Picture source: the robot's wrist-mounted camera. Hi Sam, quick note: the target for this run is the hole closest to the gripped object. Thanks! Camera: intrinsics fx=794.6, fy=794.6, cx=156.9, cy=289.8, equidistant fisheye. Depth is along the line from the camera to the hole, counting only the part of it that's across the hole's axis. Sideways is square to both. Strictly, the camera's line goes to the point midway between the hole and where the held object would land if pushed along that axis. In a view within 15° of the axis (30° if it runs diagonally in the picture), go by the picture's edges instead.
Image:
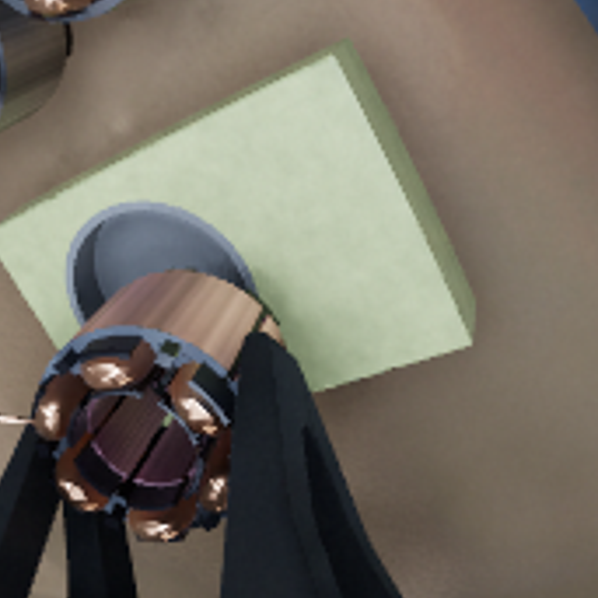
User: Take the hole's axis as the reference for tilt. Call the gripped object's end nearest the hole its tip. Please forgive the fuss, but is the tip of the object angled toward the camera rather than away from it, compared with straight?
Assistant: No
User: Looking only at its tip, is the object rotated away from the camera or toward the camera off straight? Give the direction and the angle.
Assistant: Away from the camera, 6.9°
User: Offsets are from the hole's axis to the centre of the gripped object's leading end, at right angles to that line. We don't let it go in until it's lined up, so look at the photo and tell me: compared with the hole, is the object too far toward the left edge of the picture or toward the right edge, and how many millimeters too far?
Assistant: Toward the right edge, 12.5 mm
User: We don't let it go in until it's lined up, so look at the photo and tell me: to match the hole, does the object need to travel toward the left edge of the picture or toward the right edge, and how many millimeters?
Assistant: Toward the left edge, 12.5 mm
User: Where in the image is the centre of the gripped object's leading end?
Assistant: (197, 355)
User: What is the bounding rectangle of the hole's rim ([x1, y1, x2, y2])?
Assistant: [73, 210, 250, 379]
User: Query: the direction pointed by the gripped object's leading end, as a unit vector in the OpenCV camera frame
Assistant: [0.33, -0.37, 0.87]
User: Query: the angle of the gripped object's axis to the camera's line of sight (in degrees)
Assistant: 31.9
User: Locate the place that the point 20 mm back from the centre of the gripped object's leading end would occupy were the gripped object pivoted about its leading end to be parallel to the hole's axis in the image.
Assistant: (155, 418)
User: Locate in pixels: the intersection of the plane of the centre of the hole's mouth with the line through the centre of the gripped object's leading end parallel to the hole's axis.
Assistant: (222, 316)
